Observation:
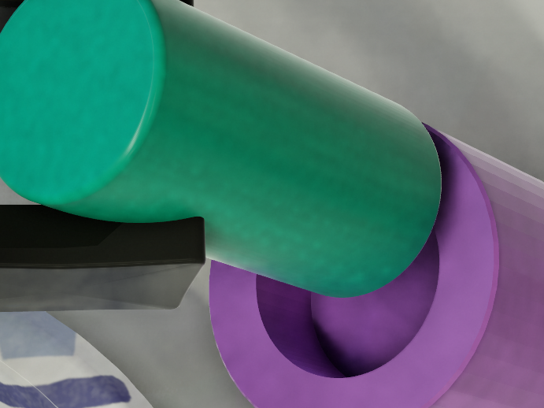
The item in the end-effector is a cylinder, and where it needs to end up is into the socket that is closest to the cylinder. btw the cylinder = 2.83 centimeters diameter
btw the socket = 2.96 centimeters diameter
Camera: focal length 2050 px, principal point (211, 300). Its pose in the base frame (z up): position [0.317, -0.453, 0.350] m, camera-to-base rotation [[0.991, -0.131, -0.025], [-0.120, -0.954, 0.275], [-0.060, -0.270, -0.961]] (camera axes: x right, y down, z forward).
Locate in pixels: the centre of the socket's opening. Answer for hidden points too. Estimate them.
(345, 272)
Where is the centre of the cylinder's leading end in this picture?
(356, 198)
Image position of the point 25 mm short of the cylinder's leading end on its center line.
(249, 155)
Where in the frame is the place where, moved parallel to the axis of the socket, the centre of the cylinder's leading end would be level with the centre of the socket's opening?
(369, 203)
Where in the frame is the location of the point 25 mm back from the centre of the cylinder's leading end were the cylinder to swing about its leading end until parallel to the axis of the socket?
(258, 158)
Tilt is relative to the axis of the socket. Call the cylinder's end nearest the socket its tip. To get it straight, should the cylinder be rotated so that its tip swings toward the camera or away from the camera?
Away from the camera
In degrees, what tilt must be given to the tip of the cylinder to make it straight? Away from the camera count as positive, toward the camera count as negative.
+4°
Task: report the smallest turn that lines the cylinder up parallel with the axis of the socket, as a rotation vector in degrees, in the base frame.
[2, 3, 1]
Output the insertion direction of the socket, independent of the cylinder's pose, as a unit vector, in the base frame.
[0.51, 0.00, -0.86]
